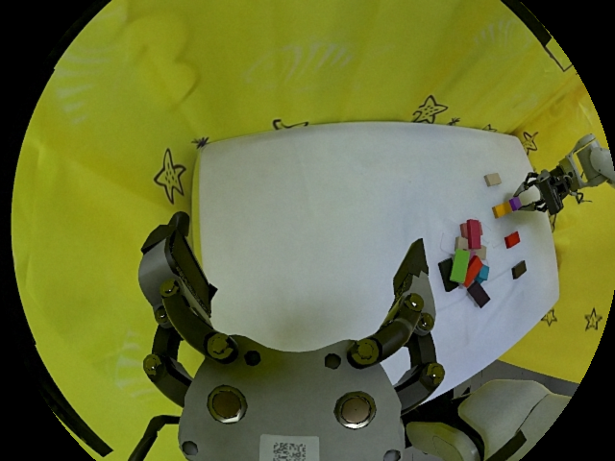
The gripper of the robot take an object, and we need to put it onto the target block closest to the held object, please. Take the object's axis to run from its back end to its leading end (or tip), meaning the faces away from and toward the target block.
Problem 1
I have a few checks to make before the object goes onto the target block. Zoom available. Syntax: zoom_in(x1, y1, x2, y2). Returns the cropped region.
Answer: zoom_in(460, 150, 560, 250)
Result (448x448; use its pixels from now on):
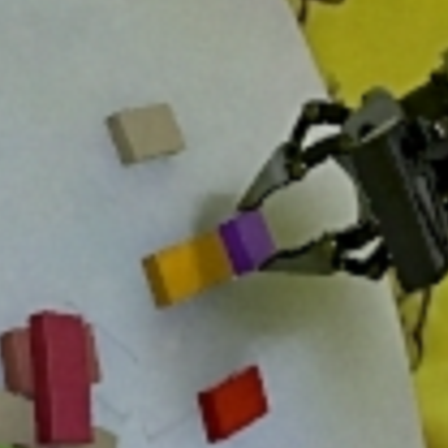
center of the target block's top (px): (202, 262)
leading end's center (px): (239, 242)
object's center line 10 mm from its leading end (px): (252, 236)
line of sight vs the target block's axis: 56°
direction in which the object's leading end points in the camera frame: [-0.23, 0.28, 0.93]
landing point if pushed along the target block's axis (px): (215, 252)
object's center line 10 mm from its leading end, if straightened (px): (251, 237)
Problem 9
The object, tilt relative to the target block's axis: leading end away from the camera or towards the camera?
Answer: towards
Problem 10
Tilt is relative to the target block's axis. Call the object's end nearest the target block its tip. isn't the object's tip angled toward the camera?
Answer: yes
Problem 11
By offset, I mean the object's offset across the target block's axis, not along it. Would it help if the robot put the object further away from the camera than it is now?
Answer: No
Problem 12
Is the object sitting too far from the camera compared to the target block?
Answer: Yes
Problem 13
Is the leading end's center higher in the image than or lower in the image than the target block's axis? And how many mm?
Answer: Can't tell exactly from this view: probably between 7.0 mm higher and 4.0 mm lower. A closer look or another angle would help.
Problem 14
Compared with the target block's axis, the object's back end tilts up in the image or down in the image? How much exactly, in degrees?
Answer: up, 2°
